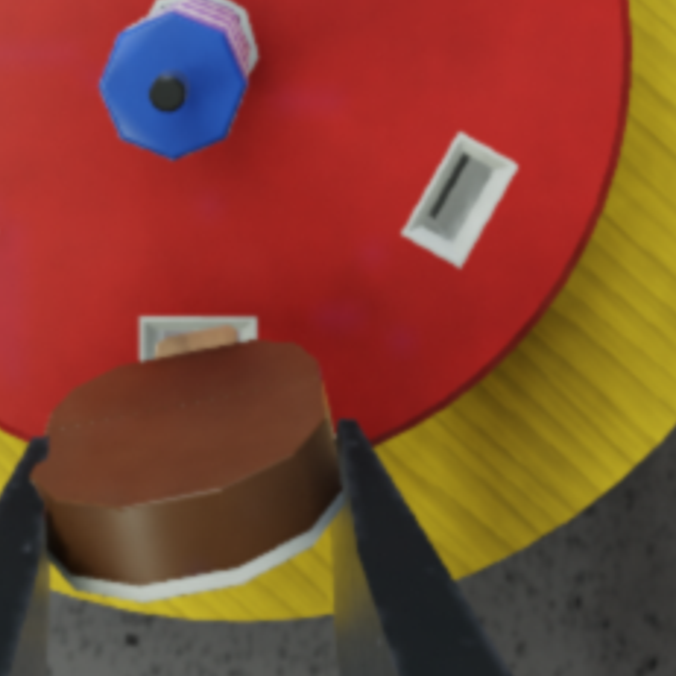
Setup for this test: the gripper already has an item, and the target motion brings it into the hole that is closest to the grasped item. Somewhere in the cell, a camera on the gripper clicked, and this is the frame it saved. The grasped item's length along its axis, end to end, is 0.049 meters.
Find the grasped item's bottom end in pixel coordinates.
[199, 336]
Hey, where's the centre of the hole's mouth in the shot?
[198, 350]
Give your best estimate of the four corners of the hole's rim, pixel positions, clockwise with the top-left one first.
[148, 325], [247, 326], [248, 376], [149, 375]
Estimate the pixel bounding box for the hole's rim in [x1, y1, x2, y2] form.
[148, 325, 248, 376]
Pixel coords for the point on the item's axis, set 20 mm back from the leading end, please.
[193, 404]
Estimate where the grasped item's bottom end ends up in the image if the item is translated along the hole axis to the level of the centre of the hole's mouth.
[202, 312]
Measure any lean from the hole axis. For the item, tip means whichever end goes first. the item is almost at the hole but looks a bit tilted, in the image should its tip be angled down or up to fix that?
its tip should be angled down.
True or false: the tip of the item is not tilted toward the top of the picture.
False
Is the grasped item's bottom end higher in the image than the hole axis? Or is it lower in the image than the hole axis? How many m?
0.0046 m higher
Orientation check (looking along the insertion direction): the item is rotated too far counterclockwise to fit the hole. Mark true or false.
True
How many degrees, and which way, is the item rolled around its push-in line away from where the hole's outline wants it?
12° counterclockwise.
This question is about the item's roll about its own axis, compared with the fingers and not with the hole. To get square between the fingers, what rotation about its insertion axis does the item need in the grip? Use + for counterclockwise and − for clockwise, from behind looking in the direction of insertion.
-13°
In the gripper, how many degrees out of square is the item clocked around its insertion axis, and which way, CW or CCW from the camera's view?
13° CCW
